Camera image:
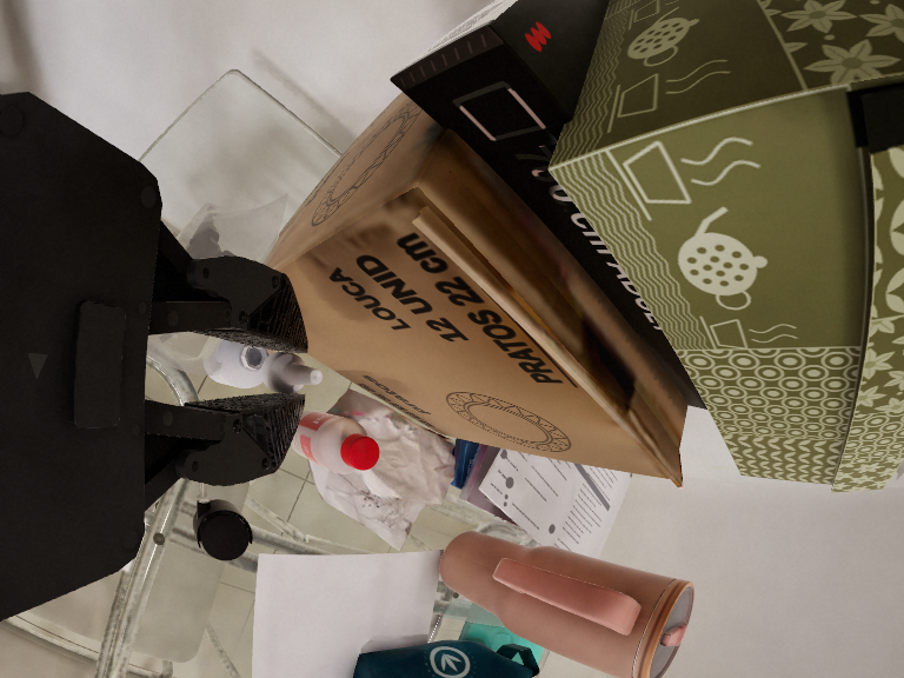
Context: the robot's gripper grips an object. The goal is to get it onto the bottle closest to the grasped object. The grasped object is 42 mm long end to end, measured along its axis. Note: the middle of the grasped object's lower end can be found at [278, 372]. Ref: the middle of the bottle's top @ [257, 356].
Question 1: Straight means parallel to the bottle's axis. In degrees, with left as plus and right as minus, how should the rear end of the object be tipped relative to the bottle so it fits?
+4.8°
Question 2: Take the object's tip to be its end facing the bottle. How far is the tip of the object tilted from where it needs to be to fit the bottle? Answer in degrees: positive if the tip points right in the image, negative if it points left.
-4.8°
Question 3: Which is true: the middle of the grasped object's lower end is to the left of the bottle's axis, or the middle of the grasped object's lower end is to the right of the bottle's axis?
Right
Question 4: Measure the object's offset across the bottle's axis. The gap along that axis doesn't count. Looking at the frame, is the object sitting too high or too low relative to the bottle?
Too low
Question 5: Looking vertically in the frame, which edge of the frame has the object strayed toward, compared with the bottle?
The bottom edge
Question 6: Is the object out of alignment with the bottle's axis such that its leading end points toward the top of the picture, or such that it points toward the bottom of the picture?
Up
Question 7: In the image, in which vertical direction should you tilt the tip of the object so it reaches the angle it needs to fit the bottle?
Down
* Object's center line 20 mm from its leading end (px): [295, 374]
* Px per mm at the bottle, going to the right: 1.7
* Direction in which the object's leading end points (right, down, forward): [-0.71, 0.02, 0.71]
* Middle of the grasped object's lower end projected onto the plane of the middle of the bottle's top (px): [261, 371]
